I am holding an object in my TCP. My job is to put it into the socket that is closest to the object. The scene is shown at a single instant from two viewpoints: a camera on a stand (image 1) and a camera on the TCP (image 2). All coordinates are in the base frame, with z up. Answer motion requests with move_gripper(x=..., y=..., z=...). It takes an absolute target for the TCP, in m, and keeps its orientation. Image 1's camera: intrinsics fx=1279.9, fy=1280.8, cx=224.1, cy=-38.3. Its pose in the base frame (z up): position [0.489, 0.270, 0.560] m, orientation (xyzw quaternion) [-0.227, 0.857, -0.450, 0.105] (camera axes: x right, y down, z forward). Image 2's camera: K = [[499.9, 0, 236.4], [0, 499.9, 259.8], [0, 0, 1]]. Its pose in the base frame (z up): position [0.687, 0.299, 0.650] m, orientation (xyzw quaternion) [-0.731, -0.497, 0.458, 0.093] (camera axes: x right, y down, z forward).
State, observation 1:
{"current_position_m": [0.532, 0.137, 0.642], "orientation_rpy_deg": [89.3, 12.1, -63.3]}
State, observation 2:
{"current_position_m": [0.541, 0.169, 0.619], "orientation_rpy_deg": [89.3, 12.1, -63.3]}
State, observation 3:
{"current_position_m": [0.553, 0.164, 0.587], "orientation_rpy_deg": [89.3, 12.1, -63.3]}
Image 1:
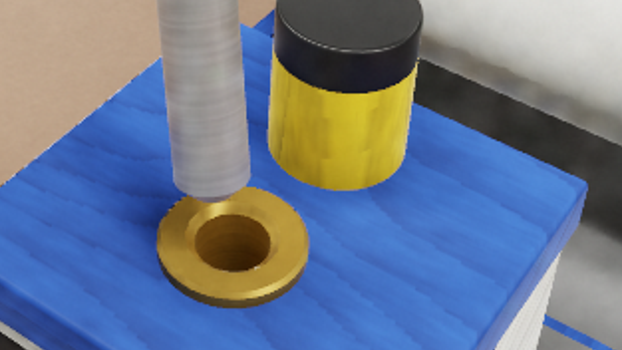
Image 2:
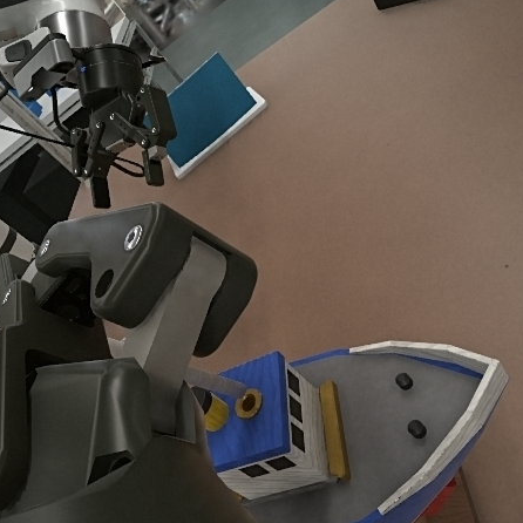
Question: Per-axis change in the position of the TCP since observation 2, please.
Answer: [0.012, -0.005, -0.032]
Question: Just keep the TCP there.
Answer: move_gripper(x=0.553, y=0.164, z=0.587)
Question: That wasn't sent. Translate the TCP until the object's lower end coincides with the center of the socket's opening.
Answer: move_gripper(x=0.553, y=0.160, z=0.577)
